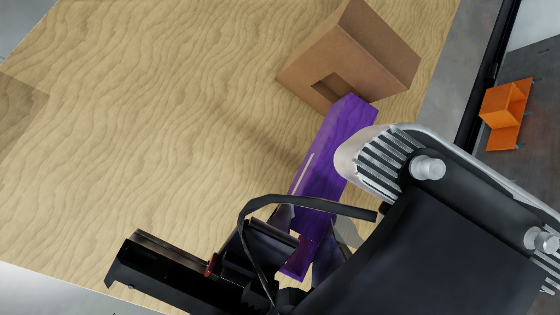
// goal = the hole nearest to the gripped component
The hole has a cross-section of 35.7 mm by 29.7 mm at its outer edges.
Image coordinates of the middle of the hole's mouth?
(334, 90)
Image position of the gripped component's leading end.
(353, 107)
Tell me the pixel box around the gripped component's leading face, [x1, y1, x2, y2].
[331, 91, 380, 121]
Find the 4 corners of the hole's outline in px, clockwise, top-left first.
(310, 86), (334, 71), (361, 94), (335, 105)
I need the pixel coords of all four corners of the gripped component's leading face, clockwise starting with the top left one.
(331, 105), (351, 91), (380, 110), (356, 121)
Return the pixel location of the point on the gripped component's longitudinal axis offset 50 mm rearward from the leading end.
(329, 159)
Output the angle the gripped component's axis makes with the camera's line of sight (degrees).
60°
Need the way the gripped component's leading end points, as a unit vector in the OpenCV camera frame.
[0.46, -0.86, 0.24]
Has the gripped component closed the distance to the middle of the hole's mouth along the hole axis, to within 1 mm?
No
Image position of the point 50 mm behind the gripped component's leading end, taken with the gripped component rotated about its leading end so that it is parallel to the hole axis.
(329, 159)
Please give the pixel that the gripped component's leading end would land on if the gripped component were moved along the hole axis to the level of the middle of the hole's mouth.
(356, 102)
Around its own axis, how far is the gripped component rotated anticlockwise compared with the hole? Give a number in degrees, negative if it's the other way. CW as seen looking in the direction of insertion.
9
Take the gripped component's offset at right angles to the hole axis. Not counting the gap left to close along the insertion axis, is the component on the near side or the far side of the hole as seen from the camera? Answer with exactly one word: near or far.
far
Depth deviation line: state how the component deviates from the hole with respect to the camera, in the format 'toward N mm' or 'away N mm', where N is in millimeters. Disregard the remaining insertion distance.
away 3.9 mm
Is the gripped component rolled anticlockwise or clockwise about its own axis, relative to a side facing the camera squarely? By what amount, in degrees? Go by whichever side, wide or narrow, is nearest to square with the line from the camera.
Clockwise, 20°
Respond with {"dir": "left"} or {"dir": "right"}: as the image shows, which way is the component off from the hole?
{"dir": "right"}
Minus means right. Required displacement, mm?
20.6 mm
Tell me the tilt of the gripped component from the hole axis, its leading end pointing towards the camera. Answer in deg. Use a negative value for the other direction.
1
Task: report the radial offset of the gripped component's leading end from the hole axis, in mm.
21.0 mm
